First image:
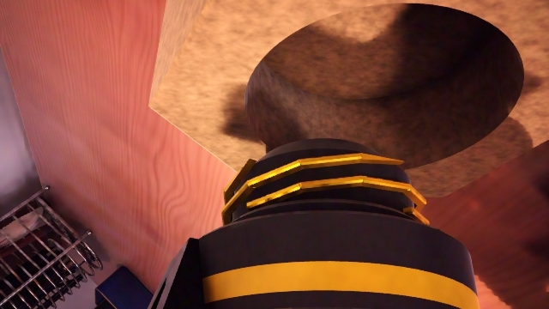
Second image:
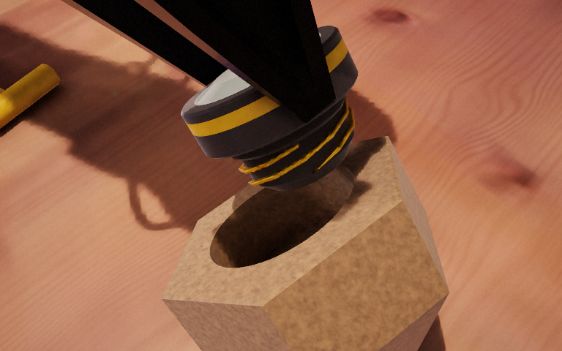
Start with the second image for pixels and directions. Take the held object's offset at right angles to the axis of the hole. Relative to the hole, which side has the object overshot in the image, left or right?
Right

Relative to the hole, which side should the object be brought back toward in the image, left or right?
Left
